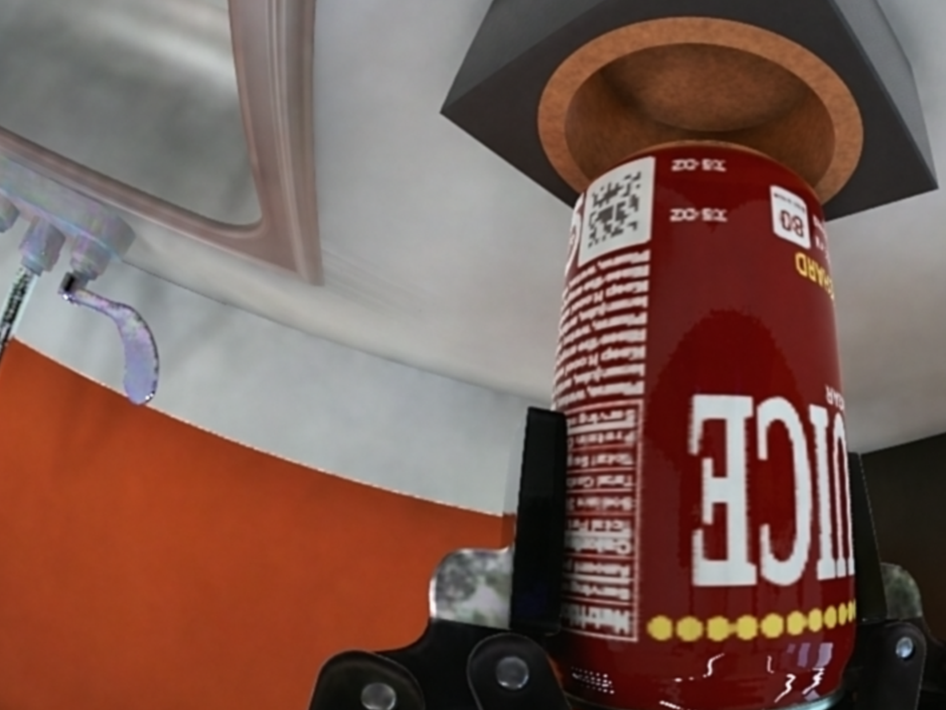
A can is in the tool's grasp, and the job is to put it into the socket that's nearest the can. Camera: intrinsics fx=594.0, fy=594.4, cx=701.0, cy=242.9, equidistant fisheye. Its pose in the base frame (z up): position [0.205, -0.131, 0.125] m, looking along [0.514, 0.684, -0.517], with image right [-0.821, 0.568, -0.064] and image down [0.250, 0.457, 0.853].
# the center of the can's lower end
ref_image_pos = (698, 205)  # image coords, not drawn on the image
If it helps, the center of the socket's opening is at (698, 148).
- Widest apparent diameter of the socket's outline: 271 px
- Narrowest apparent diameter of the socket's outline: 178 px
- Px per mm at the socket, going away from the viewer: 3.0
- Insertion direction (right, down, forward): [0.06, -0.85, 0.52]
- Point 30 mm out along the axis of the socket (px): (687, 272)
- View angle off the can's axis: 56°
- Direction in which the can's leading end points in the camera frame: [0.00, -0.86, 0.50]
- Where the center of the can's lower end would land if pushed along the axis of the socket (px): (699, 195)
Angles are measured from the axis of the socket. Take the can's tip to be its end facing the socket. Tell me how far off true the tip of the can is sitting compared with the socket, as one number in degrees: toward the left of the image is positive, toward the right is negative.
4°
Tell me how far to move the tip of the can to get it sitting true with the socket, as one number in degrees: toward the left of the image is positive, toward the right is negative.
-4°
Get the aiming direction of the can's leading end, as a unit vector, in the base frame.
[0.04, -0.05, -1.00]
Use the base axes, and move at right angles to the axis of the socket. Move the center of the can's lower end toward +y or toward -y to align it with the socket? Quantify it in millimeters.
14 mm -y
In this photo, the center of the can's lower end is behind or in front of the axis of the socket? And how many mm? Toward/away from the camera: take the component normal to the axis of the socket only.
17 mm behind
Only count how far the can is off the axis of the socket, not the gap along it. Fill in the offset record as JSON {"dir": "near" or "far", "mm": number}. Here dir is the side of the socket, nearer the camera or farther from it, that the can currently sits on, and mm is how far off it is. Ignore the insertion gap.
{"dir": "far", "mm": 17}
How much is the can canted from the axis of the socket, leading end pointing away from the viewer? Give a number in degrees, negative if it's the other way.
-1
